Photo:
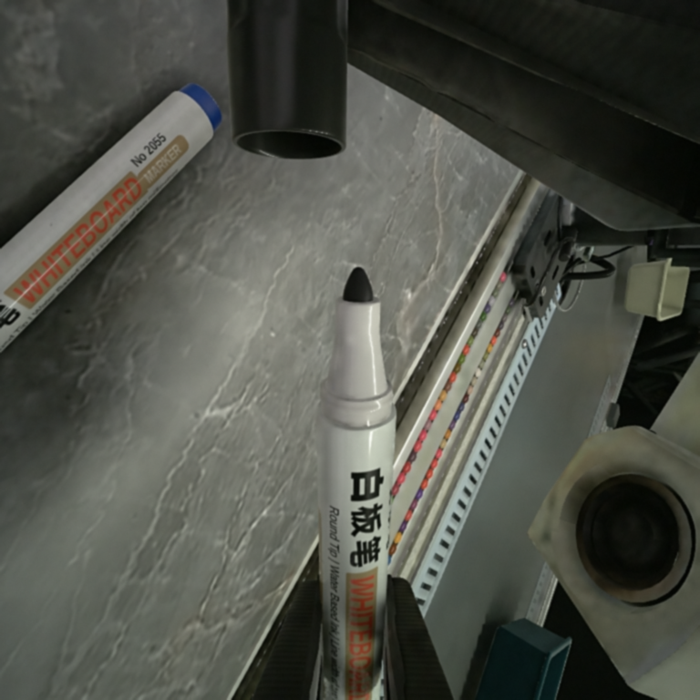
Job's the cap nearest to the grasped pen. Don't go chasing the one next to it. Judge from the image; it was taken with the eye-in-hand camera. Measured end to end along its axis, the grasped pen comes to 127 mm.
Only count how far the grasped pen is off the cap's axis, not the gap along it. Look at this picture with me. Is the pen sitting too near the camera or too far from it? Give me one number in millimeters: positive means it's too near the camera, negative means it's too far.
-5 mm
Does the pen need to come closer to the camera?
Yes.
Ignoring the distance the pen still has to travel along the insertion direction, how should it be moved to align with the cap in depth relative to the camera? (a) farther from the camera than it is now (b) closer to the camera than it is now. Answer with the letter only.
b
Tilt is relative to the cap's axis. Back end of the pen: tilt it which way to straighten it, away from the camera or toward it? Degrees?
Toward the camera, 6°
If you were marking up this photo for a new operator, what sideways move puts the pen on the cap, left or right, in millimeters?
Left, 9 mm
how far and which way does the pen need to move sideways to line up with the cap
9 mm left
